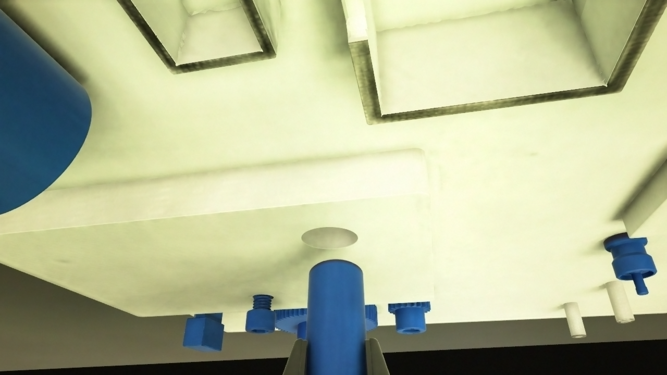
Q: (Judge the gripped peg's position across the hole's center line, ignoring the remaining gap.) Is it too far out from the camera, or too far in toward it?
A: Too far in toward the camera, 3.0 mm.

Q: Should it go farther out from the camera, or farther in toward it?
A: Farther out from the camera, 3.0 mm.

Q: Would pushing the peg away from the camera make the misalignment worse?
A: No

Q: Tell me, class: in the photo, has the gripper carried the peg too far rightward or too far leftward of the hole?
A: It has carried it too far rightward.

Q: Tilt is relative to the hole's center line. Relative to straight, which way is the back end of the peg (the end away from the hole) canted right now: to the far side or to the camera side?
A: Camera side
